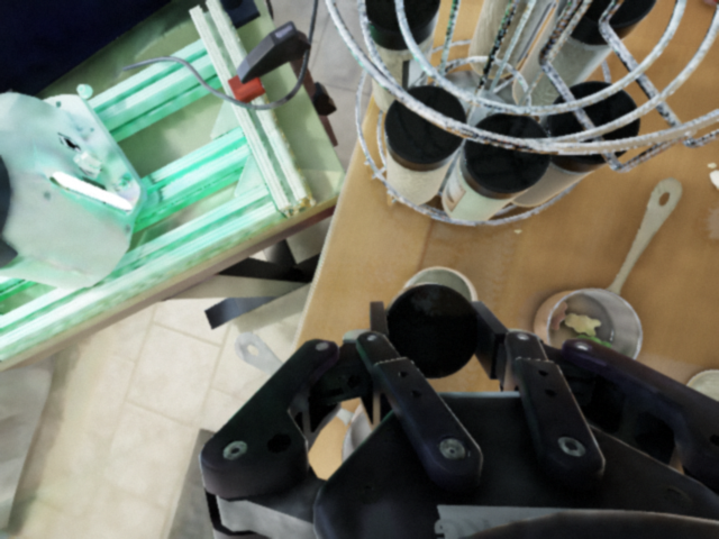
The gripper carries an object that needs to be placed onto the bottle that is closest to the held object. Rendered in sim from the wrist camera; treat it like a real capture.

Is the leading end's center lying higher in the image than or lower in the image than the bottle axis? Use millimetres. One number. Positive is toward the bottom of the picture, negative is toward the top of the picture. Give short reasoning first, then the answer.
Leading end at (426, 327), bottle at (438, 301)
Gap along the axis ≈ 36.0 mm
Pushed straight on, it lands at (420, 320)
Its miss has a component of 18.8 px toward the bottom of the picture
Scale that way ≈ 1.64 px/mm
Offset = 18.8 / 1.64 = 11.5 mm
Answer: 11.5
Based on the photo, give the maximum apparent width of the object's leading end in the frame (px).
89 px
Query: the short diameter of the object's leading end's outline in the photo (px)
89 px
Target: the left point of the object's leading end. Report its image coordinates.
(381, 327)
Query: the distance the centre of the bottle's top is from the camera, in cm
20.6 cm
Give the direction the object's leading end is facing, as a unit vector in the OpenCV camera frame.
[0.00, -0.01, 1.00]
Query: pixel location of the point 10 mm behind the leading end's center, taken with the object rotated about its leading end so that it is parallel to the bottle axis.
(428, 329)
